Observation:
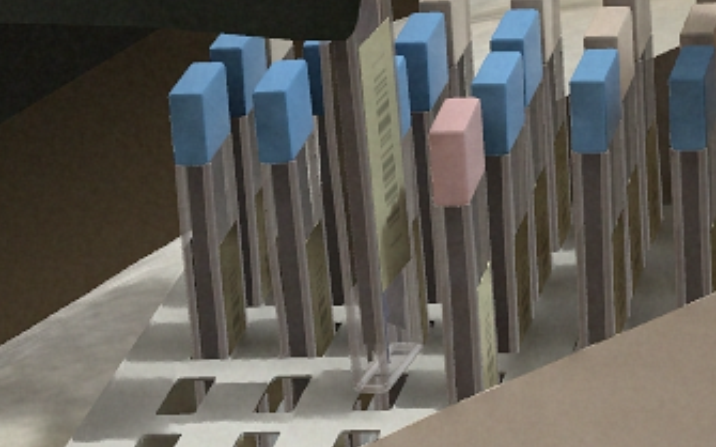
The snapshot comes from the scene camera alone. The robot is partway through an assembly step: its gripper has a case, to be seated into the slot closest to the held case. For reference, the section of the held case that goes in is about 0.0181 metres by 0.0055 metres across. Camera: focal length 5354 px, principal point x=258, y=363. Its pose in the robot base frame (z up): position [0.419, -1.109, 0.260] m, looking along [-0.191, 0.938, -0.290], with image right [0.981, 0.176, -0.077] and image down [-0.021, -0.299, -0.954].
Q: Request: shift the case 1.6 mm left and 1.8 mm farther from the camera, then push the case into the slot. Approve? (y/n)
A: No. Swing the case's top 3 degrees farther from the camera, pivoting on its leading end. Twist it 8 degrees counterclockwise, as seen from its top. Then make that move, and slide it straight in.

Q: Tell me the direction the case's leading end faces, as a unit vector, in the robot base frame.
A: [0.01, 0.06, -1.00]

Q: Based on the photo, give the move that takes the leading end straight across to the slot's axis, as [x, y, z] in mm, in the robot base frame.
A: [-1.8, 1.5, 0.0]

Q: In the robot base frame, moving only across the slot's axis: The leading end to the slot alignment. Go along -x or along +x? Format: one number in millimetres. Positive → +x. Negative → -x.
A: -1.8

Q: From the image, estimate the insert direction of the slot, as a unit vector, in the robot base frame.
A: [0.00, 0.00, -1.00]

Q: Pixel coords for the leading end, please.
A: x=389, y=371

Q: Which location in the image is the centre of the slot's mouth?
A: x=380, y=392

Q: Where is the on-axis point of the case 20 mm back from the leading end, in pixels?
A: x=376, y=237

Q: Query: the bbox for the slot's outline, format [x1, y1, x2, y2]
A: [352, 373, 408, 411]

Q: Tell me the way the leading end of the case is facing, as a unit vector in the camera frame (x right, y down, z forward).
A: [0.10, 0.94, 0.34]

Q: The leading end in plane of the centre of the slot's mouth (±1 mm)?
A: no

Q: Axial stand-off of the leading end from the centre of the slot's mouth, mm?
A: 3.6 mm

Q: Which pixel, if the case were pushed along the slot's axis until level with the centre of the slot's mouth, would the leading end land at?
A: x=391, y=395
